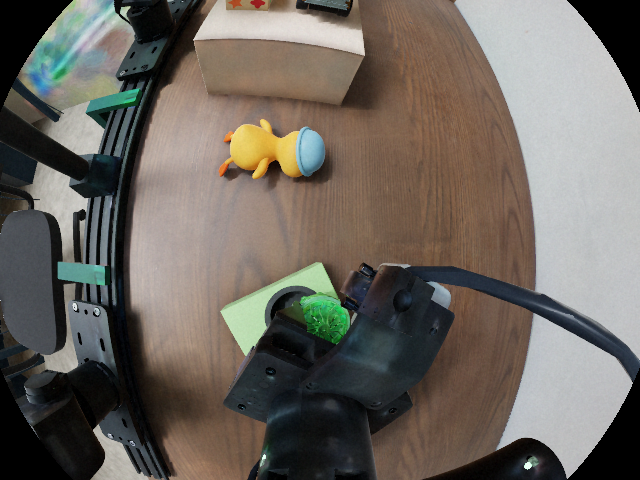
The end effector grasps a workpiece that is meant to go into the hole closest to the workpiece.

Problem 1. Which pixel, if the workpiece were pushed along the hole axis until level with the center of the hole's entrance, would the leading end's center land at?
[314, 313]
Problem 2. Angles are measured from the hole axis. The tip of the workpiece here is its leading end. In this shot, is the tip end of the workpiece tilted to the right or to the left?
It's tilted to the right.
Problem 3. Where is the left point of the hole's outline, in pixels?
[270, 317]
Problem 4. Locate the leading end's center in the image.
[317, 317]
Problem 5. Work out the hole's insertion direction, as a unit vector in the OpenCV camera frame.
[-0.21, 0.08, 0.97]
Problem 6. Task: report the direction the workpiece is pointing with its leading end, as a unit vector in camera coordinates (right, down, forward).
[-0.16, 0.00, 0.99]
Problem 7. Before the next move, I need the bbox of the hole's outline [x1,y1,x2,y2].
[270, 291, 321, 340]
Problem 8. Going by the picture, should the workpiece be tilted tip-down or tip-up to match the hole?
tip-down
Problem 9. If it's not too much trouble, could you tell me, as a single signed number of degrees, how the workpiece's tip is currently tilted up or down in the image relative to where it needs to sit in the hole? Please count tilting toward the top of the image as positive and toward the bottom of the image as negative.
+5°
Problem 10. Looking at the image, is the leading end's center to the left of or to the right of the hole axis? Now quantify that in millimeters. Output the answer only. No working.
Right, 18 mm
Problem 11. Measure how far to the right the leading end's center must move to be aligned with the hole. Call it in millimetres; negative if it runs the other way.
-18
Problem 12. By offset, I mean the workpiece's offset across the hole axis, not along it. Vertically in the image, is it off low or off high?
High
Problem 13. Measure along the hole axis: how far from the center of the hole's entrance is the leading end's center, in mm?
Hard to tell at this size: roughly 11 to 36 mm. A closer look would help.
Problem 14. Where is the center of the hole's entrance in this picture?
[296, 316]
